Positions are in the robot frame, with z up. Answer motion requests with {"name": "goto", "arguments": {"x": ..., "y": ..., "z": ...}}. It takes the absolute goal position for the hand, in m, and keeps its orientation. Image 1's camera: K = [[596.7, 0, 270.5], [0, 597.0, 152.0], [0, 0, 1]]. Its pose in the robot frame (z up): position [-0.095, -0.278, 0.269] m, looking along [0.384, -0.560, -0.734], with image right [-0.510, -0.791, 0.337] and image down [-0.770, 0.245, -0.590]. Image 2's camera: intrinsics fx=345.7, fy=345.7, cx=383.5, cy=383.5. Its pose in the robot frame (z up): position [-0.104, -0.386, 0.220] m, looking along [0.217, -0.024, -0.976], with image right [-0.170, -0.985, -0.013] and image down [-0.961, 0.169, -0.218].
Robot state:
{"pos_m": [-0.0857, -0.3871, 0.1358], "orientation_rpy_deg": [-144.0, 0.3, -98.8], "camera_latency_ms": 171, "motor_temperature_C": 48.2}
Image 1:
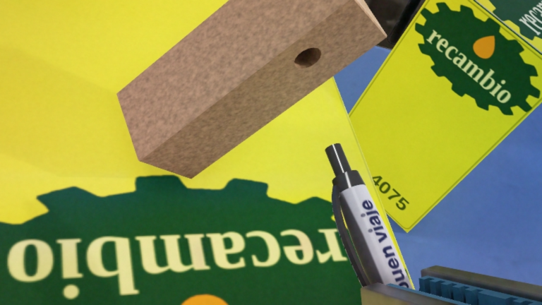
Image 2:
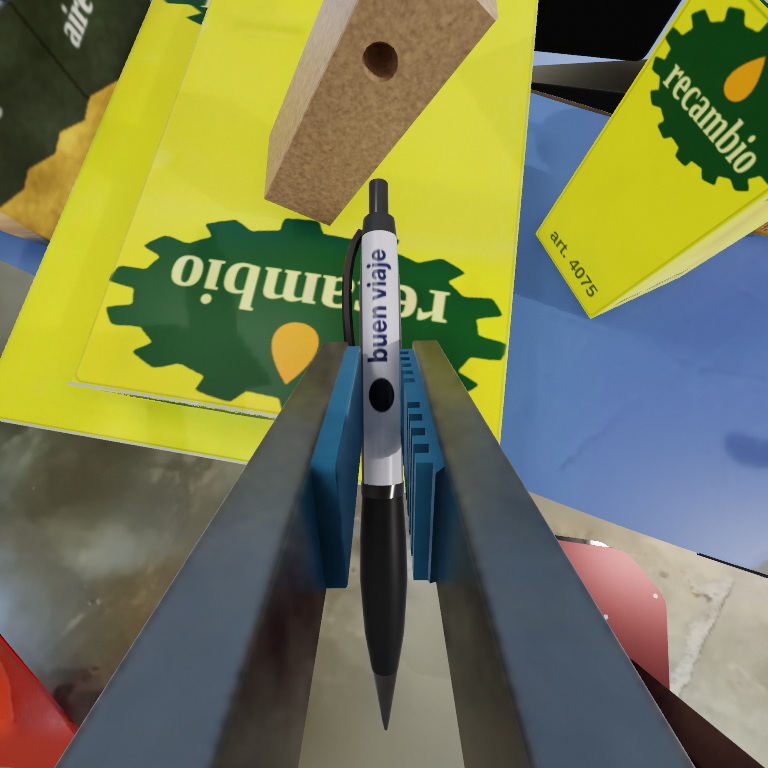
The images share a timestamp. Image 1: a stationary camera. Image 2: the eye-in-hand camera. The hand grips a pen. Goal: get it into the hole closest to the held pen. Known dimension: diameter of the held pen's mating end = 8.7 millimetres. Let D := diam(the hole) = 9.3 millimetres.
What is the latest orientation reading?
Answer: [-144.0, 0.3, -98.8]
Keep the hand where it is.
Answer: {"name": "goto", "arguments": {"x": -0.0857, "y": -0.3871, "z": 0.1358}}
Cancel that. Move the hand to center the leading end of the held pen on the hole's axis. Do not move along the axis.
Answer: {"name": "goto", "arguments": {"x": -0.0858, "y": -0.3877, "z": 0.1446}}
